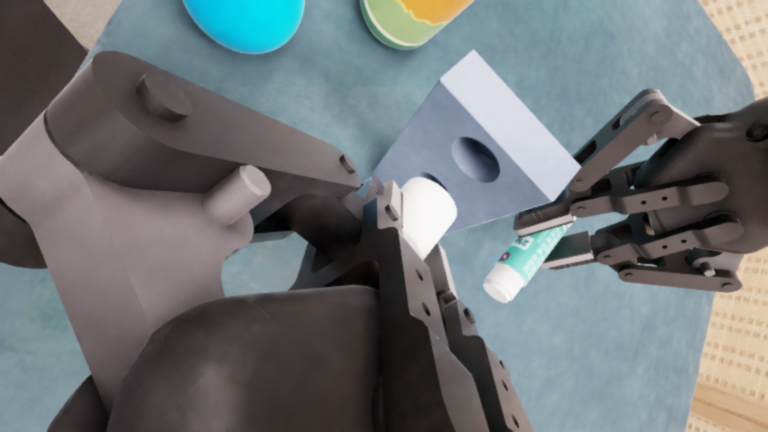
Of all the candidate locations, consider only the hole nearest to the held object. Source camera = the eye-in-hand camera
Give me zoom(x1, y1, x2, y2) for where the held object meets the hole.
zoom(360, 90, 540, 270)
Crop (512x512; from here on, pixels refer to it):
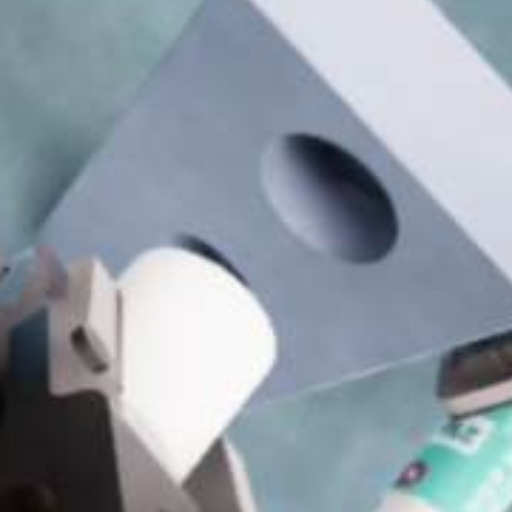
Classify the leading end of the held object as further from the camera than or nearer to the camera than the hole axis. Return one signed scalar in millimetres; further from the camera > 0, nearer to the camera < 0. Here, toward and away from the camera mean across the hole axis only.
-4
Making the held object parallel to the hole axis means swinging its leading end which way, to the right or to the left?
Right
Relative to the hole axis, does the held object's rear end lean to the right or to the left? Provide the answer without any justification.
Right
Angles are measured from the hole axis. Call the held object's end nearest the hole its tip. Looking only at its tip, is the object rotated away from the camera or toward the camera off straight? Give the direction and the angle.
Away from the camera, 9°
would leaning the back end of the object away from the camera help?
yes
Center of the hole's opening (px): x=326, y=201
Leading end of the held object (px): x=200, y=317
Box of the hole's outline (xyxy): [260, 133, 397, 263]
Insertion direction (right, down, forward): [0.68, -0.67, 0.31]
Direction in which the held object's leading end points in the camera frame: [0.60, -0.65, 0.46]
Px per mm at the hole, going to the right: 6.3
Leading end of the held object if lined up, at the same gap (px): x=199, y=332
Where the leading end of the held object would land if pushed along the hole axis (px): x=329, y=183
